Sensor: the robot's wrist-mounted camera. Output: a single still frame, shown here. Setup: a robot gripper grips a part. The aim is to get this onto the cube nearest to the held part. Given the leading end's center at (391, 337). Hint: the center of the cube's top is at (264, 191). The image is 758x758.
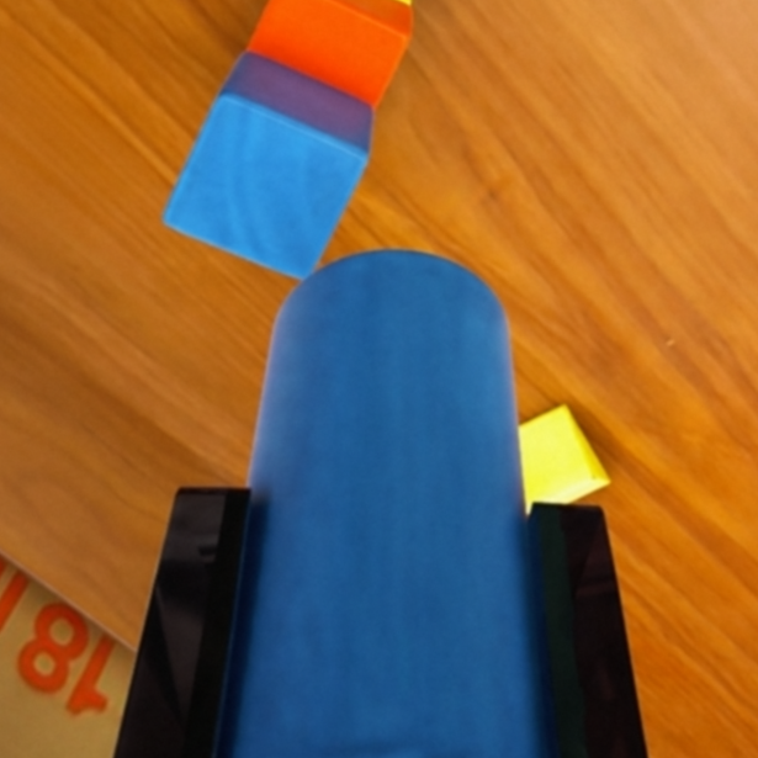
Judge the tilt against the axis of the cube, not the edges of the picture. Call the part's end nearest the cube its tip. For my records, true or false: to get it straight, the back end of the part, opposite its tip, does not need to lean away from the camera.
True

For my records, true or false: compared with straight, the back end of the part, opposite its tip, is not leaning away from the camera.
False

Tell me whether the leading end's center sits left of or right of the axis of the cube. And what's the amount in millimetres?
right, 22.8 mm

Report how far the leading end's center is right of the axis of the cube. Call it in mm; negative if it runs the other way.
22.8

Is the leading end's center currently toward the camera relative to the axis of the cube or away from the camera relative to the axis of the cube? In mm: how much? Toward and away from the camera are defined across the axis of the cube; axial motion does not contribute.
toward, 10.8 mm

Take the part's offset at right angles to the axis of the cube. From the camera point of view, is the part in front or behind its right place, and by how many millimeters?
In front, 10.8 mm

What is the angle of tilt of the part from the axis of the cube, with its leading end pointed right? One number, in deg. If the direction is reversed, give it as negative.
-2

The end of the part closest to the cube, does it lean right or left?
It leans left.
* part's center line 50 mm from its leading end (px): (378, 739)
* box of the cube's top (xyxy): [157, 88, 372, 286]
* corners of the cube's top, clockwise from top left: (218, 88), (372, 156), (307, 286), (157, 226)
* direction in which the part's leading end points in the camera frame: [-0.07, -0.54, 0.84]
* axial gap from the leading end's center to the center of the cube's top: 63.0 mm
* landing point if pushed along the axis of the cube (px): (397, 161)
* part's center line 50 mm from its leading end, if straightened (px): (381, 652)
